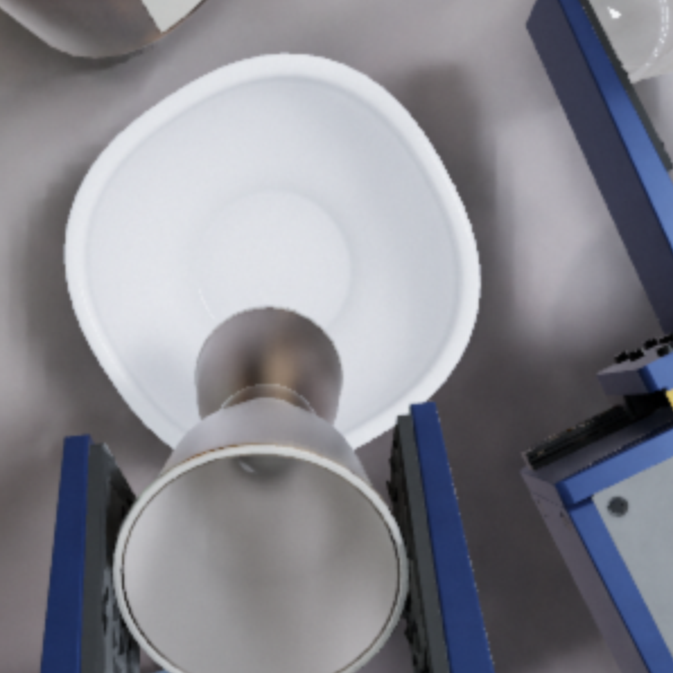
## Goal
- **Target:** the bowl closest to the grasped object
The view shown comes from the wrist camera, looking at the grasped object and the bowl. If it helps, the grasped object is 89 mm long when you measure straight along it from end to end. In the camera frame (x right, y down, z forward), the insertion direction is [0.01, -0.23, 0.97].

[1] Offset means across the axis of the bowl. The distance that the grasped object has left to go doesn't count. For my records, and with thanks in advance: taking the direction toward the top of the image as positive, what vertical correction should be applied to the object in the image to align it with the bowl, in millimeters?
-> +22 mm
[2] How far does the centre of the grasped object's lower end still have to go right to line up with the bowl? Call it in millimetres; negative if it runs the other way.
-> 1
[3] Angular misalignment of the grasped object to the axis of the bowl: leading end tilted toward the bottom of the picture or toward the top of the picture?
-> Up
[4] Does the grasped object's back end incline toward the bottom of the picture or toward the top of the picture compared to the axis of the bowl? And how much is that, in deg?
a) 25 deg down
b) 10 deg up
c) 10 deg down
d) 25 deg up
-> c
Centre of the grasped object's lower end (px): (268, 378)
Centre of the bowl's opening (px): (272, 277)
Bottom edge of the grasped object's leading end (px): (268, 446)
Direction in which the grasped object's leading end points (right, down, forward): [0.00, -0.40, 0.92]
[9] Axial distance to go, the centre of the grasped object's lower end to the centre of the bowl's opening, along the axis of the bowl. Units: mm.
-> Unclear from nearly end-on: probably 15 to 39 mm. A side view would help.
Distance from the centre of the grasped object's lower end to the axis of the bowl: 22 mm
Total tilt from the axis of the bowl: 10 deg
